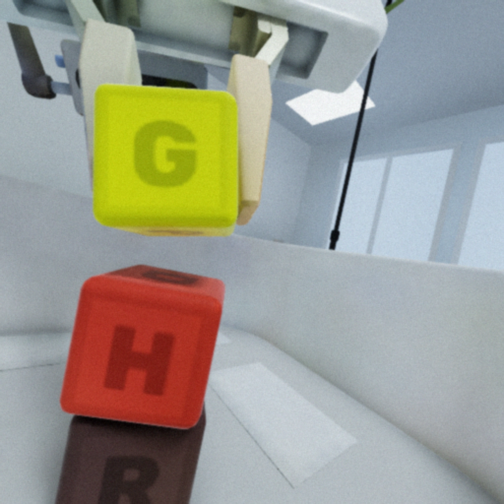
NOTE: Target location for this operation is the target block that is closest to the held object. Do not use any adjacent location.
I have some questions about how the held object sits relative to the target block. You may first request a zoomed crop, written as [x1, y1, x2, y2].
[0, 110, 270, 380]
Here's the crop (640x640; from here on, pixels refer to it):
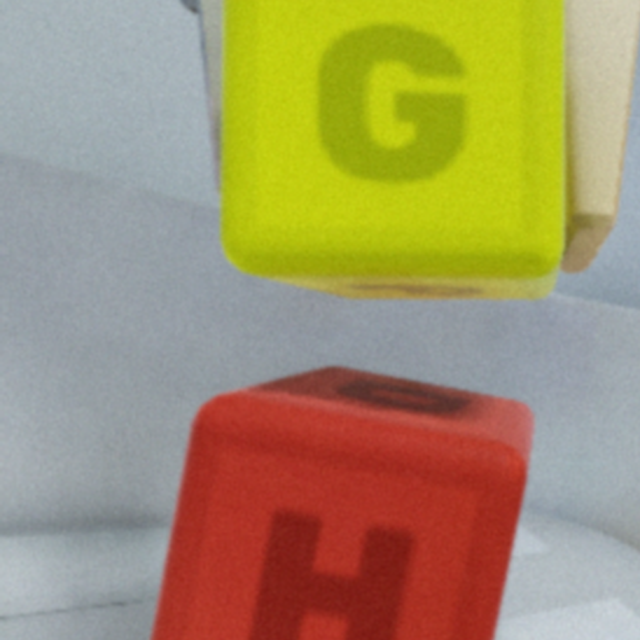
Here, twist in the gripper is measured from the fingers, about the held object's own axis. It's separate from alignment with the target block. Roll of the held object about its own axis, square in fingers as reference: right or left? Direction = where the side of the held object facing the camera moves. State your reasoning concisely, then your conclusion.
Across its leading end, its midline runs from (291,289) to (554,292)
Square in the fingers, that would run from (283,287) to (552,294)
So it's rolled about 10° left
=> left
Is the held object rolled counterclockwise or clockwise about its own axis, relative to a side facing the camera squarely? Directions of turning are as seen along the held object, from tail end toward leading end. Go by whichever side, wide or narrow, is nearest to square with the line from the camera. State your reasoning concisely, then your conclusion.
Across its leading end, its midline runs from (291,289) to (554,292)
Square to the camera, that would run from (282,287) to (551,294)
So it's rolled about 11° clockwise
=> clockwise
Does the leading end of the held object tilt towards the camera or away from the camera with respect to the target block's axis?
towards
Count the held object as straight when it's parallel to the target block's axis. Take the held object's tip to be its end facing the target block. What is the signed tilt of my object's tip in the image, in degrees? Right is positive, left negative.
11°
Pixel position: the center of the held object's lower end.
(425,291)
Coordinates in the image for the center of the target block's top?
(405,397)
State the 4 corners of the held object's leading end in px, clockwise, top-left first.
(216,273), (558,277), (552,301), (337,300)
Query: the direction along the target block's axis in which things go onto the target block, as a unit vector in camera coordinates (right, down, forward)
[-0.20, 0.98, 0.03]
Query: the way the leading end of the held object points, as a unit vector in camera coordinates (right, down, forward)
[0.00, 1.00, -0.01]
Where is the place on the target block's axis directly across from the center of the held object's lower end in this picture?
(427,291)
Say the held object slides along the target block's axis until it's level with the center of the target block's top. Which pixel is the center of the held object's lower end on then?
(404,396)
